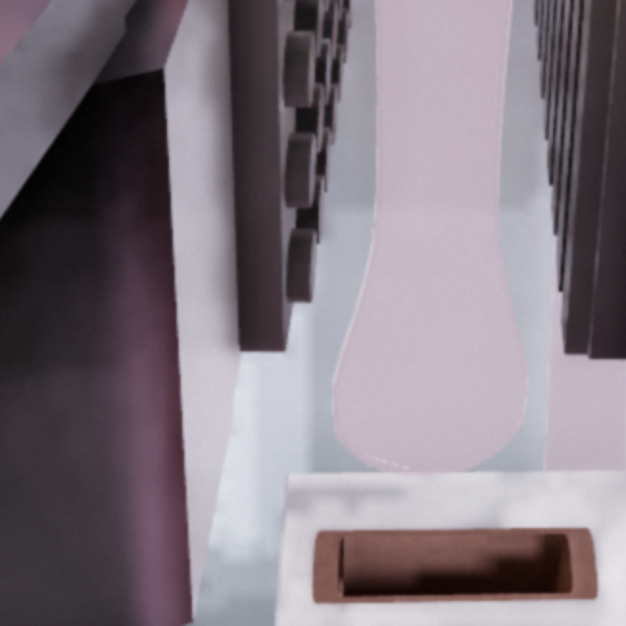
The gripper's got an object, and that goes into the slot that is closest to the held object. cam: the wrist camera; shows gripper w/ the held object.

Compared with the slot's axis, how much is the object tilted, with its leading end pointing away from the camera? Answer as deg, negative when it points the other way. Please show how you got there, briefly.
Leading end at [427, 471]
50 mm back along its center line: [436, 217]
If it were straight, that would be at [448, 181]
The difference has a component of 35.2 px closer to the camera
At about 7.55 px/mm, that's 35.2 / 7.55 = 4.7 mm
Its rear end leans asin(4.7 / 50) = 5° that way, so its leading end points farther from the camera
Answer: 5

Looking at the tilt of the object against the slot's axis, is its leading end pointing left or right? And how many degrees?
right, 1°

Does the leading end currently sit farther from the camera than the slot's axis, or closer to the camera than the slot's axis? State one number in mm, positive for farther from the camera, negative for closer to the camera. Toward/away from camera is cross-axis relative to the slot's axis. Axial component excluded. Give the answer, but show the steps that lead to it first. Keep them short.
Leading end at [427, 471], slot at [455, 564]
Gap along the axis ≈ 7.1 mm
Pushed straight in, it lands at [425, 506]
Its miss has a component of 55.8 px farther from the camera
Scale that way ≈ 7.88 px/mm
Offset = 55.8 / 7.88 = 7.1 mm
Answer: 7.1

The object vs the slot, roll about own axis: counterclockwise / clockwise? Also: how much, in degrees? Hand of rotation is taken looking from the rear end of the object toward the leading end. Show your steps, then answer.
Across its leading end, its midline runs from [388, 474] to [467, 469]
Matched to the slot, that would run from [388, 472] to [467, 470]
So it's rolled about 2° counterclockwise
Answer: counterclockwise, 2°
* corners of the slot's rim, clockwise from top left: [339, 536], [568, 533], [574, 593], [337, 596]
